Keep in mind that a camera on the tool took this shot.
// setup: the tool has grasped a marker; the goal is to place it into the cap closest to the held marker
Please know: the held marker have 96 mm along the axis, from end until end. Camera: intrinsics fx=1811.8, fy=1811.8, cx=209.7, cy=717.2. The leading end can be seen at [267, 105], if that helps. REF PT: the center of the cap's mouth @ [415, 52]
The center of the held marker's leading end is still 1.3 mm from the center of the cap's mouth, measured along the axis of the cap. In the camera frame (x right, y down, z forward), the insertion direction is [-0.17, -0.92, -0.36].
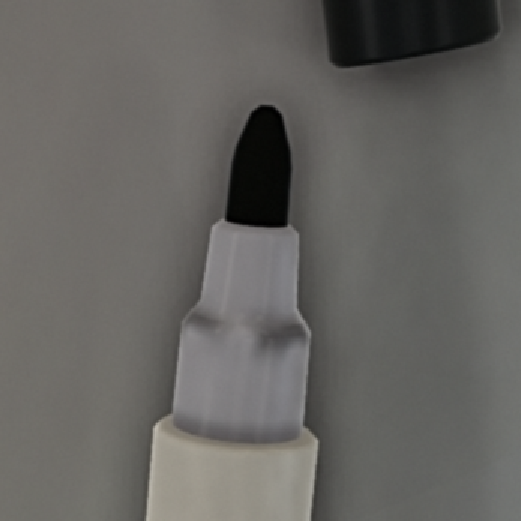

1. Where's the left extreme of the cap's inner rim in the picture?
[343, 65]

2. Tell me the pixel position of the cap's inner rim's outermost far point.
[412, 50]

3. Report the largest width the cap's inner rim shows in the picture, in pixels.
147

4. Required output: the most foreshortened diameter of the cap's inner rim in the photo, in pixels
6

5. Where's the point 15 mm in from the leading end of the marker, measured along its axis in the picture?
[244, 350]

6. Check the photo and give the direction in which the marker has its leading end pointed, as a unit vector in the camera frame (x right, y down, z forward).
[0.09, -0.92, -0.38]

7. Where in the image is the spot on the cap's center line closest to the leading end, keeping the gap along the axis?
[418, 74]

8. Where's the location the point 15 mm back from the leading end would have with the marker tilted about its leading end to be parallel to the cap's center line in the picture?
[305, 348]

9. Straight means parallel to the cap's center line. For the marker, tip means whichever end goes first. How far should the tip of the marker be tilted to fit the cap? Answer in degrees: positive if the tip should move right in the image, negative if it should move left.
-15°

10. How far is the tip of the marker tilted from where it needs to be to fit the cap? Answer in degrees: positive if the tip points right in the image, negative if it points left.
+15°

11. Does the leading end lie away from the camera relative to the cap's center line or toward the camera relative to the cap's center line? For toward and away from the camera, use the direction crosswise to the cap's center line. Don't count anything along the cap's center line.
Toward

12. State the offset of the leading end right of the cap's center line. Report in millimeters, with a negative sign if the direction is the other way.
-9.4

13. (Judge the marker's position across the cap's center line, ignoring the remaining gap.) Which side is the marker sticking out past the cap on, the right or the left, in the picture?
left

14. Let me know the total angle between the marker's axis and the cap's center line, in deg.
15
